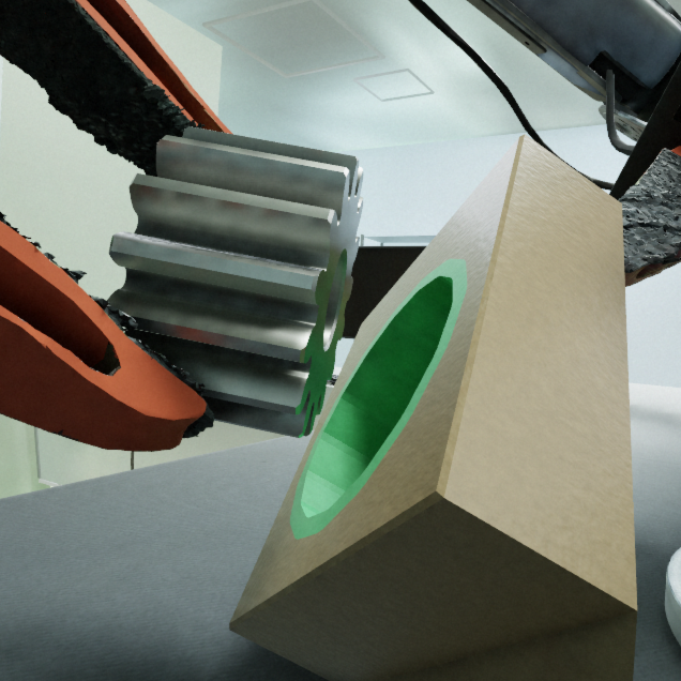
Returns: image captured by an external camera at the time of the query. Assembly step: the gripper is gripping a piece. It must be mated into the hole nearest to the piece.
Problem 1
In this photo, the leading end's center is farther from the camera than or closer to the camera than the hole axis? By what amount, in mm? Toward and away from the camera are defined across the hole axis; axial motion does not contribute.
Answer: 5 mm closer
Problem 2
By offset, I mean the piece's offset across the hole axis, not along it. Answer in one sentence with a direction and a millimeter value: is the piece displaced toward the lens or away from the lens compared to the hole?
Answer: It is displaced 5 mm toward the lens.
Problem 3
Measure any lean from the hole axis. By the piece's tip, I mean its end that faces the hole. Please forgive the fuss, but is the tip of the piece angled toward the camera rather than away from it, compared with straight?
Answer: Yes
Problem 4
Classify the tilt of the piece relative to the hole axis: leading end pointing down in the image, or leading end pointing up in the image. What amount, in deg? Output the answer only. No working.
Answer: 20 degrees up
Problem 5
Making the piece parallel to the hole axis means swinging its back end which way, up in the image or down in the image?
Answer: Up
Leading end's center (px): (335, 300)
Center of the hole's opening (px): (373, 390)
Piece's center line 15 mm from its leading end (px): (240, 281)
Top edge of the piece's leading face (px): (363, 165)
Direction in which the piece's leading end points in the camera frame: [0.98, 0.19, -0.06]
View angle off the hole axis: 77 degrees
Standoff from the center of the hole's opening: 13 mm
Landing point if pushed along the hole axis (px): (408, 345)
